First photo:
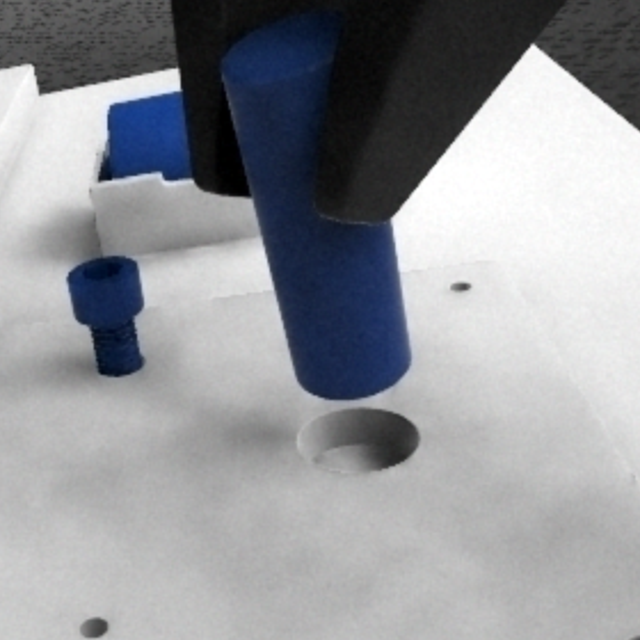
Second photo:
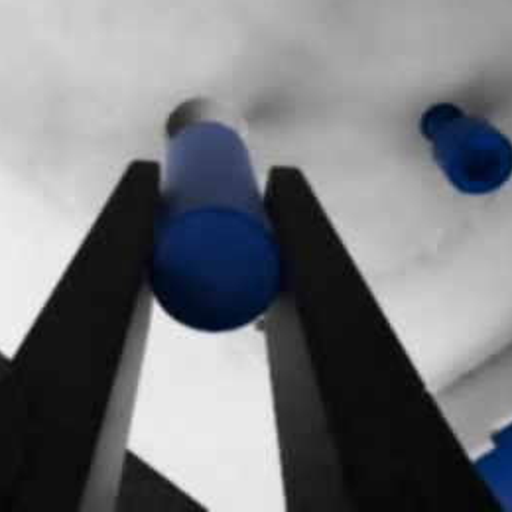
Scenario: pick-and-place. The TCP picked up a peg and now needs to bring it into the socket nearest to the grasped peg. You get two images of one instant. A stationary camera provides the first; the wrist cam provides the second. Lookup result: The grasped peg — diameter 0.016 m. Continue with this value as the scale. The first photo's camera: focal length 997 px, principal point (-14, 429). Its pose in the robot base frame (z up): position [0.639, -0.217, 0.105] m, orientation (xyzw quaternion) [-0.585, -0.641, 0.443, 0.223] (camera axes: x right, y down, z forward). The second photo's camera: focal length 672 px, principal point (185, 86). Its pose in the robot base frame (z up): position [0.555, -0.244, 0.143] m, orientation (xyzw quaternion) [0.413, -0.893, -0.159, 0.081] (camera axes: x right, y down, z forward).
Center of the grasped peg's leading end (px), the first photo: (352, 365)

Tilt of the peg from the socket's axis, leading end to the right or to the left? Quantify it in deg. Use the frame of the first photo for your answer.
Right, 6°

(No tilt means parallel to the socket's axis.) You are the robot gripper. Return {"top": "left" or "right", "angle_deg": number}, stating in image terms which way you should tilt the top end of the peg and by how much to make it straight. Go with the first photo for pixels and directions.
{"top": "right", "angle_deg": 6}
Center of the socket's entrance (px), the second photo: (205, 134)
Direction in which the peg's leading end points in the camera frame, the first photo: [0.37, 0.71, 0.60]
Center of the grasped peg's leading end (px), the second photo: (207, 161)
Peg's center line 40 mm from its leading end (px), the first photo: (303, 115)
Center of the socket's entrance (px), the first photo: (356, 438)
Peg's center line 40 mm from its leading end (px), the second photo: (212, 242)
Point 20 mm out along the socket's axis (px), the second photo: (210, 180)
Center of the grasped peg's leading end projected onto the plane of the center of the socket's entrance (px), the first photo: (356, 440)

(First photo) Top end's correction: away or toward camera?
away
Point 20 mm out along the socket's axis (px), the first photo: (350, 321)
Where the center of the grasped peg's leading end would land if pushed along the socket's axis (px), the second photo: (204, 132)

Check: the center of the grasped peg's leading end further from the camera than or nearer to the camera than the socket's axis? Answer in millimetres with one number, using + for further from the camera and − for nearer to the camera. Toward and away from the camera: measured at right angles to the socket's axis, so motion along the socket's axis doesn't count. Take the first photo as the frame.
-0.5
